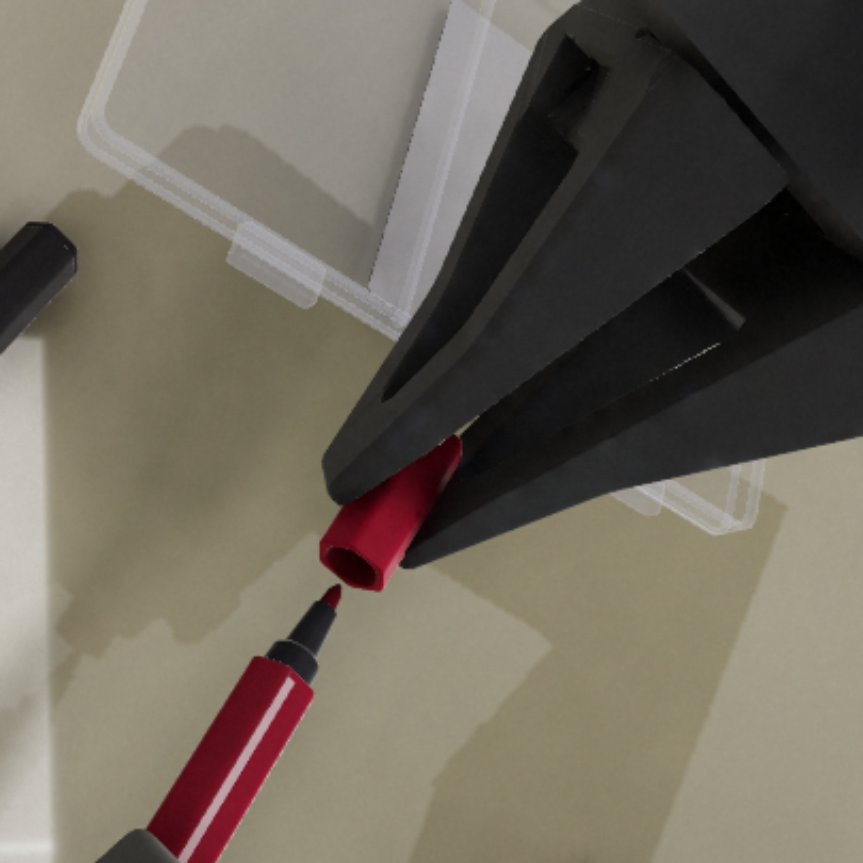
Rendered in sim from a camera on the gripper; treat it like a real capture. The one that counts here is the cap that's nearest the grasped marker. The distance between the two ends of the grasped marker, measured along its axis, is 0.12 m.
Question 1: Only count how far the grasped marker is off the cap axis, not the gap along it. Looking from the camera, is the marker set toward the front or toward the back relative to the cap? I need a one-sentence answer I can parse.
It is set toward the back.
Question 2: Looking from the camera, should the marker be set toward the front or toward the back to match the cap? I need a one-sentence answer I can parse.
It should be set toward the front.
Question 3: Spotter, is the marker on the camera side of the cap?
No
